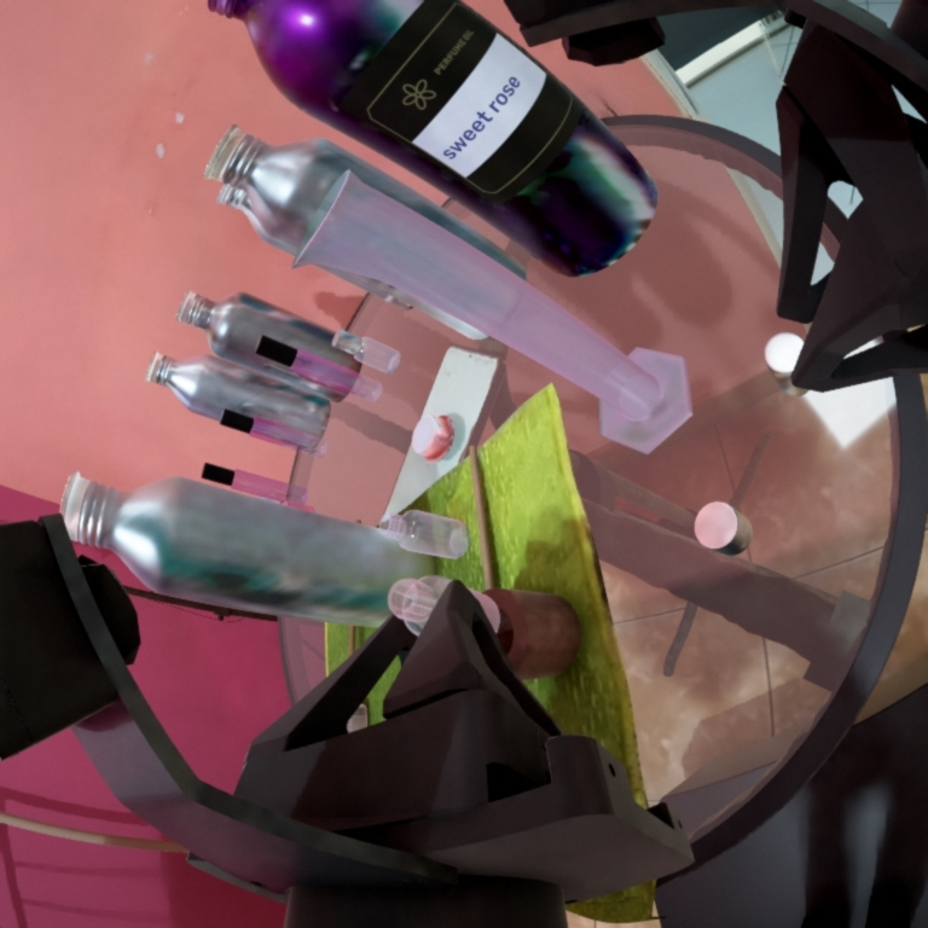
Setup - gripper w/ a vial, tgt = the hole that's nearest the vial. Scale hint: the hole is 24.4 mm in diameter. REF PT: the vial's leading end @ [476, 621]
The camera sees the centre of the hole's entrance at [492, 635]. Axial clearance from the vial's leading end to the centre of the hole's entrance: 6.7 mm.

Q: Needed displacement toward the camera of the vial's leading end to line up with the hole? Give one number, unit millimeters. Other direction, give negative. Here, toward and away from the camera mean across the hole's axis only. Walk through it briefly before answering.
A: Leading end at [476, 621], hole at [492, 635]
Gap along the axis ≈ 6.7 mm
Pushed straight in, it lands at [488, 622]
Its miss has a component of 4.5 px away from the camera
Scale that way ≈ 1.66 px/mm
Offset = 4.5 / 1.66 = 2.7 mm
So: 2.7

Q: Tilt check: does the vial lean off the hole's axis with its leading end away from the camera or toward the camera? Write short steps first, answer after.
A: If it were straight, the vial would be seen about 48° from end-on
It's seen about 28° from end-on
Its back end leans 48 - 28 = 20° toward the camera, so its leading end points away from the camera
So: away

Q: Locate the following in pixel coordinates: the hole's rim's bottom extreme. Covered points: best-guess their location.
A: [490, 663]

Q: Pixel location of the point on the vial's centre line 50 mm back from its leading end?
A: [405, 598]

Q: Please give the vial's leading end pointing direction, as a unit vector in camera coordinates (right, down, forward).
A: [0.48, 0.43, 0.76]

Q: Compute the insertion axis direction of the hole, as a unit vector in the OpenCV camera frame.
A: [0.75, 0.27, 0.60]

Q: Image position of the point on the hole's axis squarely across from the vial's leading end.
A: [480, 634]

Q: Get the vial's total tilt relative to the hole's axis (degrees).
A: 21 degrees
